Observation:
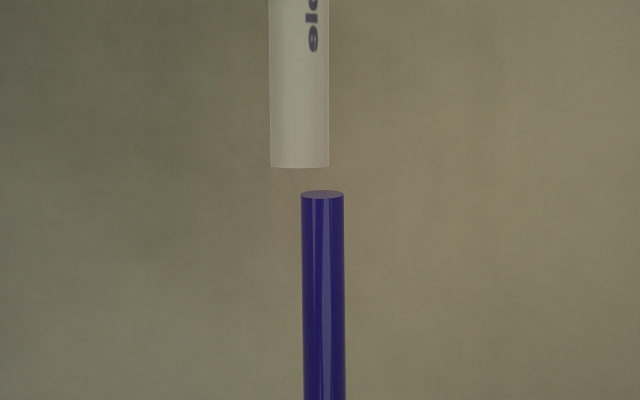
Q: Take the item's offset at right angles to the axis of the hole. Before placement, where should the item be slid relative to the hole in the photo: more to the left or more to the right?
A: It should be slid more to the left.
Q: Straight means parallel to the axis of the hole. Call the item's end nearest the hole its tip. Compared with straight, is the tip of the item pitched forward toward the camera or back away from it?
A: The tip is pitched forward toward the camera.
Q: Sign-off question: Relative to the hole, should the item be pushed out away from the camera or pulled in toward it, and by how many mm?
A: Out away from the camera, 2.9 mm
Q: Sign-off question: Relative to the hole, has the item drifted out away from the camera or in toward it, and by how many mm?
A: In toward the camera, 2.9 mm
